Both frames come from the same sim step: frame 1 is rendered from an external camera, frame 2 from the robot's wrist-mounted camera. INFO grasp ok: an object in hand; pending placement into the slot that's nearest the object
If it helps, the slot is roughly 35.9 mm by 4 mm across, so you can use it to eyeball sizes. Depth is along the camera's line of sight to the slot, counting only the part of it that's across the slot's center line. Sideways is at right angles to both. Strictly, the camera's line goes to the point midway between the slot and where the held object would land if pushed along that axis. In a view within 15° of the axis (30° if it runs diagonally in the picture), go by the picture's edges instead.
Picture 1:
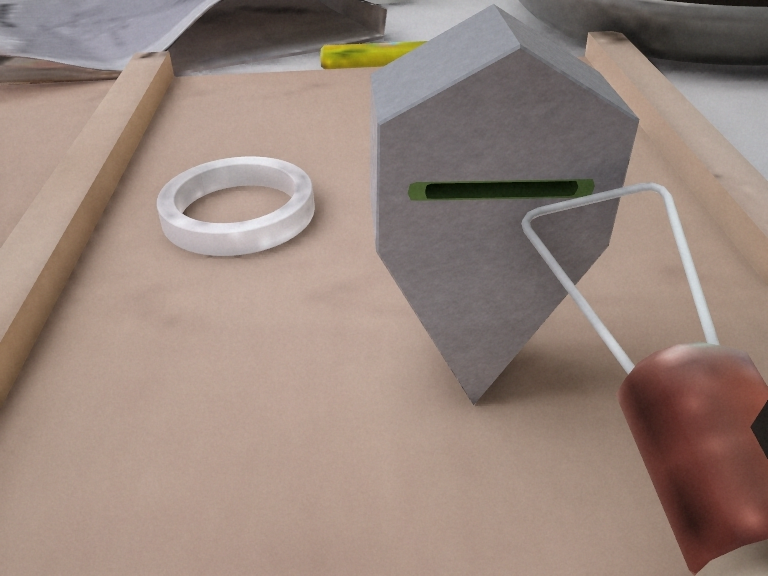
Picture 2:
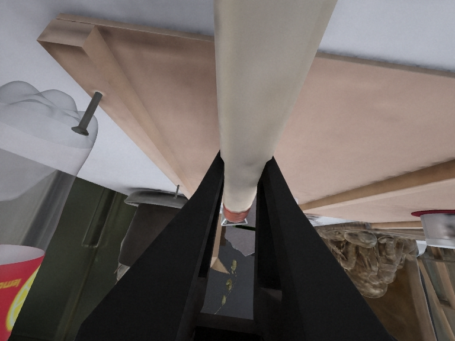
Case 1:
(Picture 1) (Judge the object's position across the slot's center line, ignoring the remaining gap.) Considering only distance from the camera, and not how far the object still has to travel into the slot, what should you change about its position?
Move it closer to the camera
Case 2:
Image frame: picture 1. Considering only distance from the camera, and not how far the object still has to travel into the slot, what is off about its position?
It is too far from the camera
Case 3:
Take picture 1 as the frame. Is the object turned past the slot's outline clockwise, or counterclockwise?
counterclockwise
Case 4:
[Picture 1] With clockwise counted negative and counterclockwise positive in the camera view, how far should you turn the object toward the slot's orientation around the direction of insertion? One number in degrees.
-13°
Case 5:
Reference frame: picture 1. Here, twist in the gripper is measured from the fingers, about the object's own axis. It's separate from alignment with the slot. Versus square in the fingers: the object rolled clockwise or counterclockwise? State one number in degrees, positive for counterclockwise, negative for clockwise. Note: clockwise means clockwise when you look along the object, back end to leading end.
10
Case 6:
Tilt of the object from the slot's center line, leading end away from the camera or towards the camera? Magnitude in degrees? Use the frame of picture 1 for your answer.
towards, 10°
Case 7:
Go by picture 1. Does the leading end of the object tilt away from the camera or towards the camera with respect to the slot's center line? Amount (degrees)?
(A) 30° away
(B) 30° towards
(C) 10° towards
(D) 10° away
C
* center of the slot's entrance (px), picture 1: x=501, y=189
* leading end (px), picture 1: x=589, y=196
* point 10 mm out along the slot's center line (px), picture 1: x=510, y=212
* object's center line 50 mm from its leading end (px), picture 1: x=675, y=368
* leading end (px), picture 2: x=233, y=224
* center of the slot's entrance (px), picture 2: x=249, y=228
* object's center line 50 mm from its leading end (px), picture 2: x=236, y=214
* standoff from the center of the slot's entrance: 2.2 mm
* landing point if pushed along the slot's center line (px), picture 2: x=233, y=224
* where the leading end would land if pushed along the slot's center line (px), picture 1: x=586, y=191
